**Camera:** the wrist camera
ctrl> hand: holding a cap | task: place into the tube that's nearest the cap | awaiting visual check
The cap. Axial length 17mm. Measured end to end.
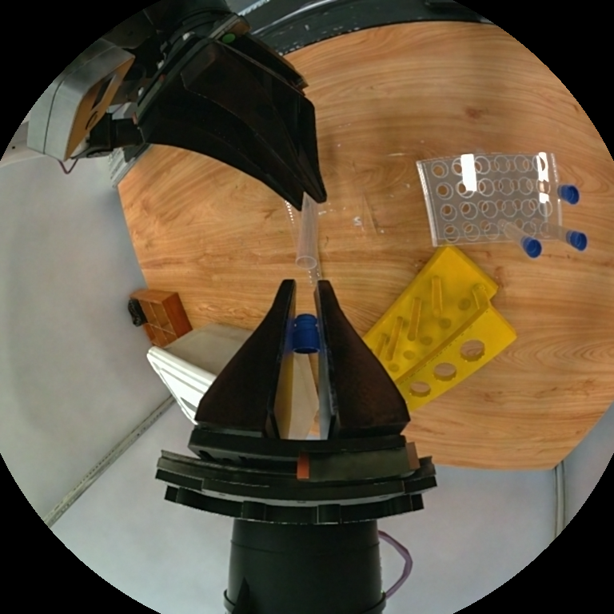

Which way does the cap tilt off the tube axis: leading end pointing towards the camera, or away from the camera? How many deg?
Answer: 0.6° towards
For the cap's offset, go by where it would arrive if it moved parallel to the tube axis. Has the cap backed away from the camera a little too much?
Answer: No
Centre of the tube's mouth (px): (306, 263)
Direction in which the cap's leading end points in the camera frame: [-0.01, -0.91, 0.42]
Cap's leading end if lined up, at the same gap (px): (301, 320)
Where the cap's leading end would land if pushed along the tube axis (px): (309, 258)
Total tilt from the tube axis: 4.0°
